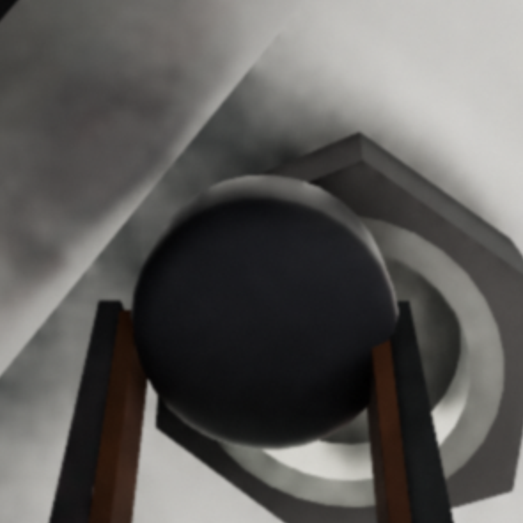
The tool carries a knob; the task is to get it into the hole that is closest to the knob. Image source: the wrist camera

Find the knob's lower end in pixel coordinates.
(265,287)
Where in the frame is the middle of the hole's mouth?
(338,366)
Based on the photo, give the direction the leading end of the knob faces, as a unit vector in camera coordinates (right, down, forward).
[0.09, -0.19, 0.98]
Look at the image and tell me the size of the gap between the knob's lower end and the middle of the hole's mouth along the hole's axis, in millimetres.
7.2
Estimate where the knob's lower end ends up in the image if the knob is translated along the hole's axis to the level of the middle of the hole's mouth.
(269,273)
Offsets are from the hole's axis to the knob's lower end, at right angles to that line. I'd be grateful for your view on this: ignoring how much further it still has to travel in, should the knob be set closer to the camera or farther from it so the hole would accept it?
farther
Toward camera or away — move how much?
16.8 mm away from the camera.
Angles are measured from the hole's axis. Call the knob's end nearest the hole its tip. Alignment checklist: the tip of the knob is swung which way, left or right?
left
